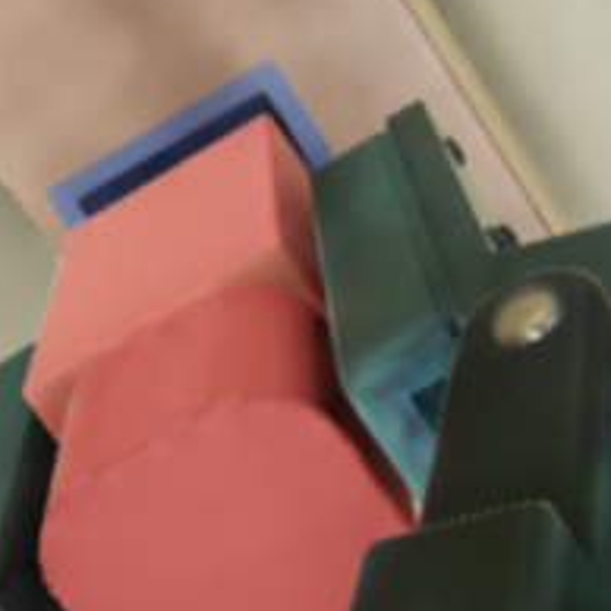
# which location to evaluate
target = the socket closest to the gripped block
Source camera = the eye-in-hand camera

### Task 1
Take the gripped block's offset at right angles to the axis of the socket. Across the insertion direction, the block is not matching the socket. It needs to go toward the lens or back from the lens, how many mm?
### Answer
Back from the lens, 2 mm.
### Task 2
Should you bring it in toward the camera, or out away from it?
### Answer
Out away from it
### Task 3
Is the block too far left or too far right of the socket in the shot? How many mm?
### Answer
Right, 1 mm
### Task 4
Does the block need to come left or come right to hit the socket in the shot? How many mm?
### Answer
Left, 1 mm
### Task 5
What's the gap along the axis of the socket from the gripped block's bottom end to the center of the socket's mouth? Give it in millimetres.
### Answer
12 mm
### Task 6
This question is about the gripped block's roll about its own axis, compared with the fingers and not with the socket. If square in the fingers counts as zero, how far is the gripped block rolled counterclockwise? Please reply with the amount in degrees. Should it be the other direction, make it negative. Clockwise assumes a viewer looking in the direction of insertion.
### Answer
-1
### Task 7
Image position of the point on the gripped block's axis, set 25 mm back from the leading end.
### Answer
[232, 366]
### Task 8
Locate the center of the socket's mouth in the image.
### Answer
[230, 240]
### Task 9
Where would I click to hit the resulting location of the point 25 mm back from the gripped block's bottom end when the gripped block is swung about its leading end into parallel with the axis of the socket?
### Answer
[205, 363]
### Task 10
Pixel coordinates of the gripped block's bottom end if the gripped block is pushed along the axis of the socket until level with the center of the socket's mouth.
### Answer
[240, 230]
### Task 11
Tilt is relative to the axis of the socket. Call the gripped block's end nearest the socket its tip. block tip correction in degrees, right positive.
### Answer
7
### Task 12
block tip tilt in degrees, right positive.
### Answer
-7
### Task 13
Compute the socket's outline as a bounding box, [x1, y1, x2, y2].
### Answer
[74, 89, 388, 383]
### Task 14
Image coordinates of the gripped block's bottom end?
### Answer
[230, 267]
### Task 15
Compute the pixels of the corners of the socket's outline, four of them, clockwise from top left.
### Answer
[74, 200], [263, 89], [388, 281], [199, 383]
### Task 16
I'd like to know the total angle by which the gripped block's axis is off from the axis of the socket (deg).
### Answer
7
